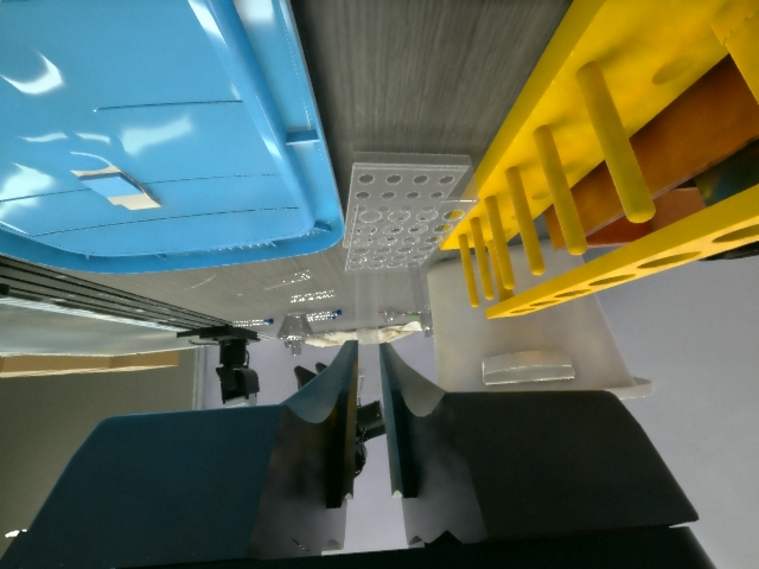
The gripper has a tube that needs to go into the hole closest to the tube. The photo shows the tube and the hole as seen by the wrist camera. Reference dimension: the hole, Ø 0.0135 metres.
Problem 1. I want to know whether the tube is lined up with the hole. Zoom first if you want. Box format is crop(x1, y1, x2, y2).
crop(300, 170, 450, 320)
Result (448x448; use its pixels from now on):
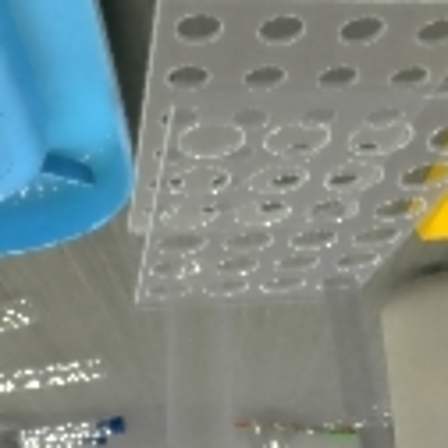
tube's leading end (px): (194, 260)
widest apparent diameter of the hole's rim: 65 px
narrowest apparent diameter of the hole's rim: 32 px
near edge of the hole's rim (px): (210, 125)
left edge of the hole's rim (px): (178, 145)
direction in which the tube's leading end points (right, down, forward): [-0.05, -0.90, 0.43]
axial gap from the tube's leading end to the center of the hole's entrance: 25.9 mm
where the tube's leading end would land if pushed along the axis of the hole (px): (182, 145)
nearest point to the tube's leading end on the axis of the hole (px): (224, 256)

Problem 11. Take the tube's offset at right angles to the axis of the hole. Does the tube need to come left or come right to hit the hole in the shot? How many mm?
Right, 6.2 mm

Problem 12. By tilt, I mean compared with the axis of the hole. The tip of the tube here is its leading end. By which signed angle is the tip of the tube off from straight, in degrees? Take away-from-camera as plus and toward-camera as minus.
+10°

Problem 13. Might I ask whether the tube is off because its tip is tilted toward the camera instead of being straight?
No

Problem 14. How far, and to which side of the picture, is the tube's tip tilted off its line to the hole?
3° to the right
